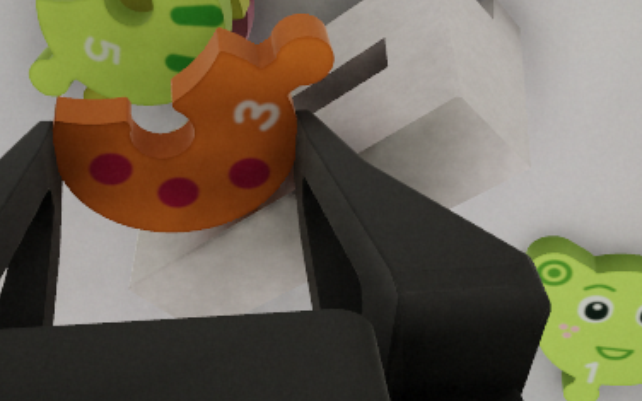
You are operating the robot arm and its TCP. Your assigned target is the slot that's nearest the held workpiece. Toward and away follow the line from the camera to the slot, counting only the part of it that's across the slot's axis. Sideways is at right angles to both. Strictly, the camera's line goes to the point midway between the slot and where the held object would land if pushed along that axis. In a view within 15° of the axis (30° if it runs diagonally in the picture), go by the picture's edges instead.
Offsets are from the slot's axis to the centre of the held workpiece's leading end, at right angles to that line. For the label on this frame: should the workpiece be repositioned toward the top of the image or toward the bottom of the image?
Top
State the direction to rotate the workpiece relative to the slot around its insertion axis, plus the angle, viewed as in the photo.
clockwise, 9°
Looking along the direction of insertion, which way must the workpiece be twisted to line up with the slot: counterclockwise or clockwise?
clockwise
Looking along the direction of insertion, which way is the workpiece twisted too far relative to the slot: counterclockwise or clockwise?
counterclockwise
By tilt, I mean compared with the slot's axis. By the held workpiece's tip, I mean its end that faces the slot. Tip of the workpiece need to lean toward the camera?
Yes
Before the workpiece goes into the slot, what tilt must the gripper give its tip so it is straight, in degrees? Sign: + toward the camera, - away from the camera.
+5°
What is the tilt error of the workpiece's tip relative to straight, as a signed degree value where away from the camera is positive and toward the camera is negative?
+5°
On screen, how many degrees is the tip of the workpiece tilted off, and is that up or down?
6°, down
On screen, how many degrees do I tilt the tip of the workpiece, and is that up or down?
6°, up
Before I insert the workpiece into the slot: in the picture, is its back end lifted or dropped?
Lifted
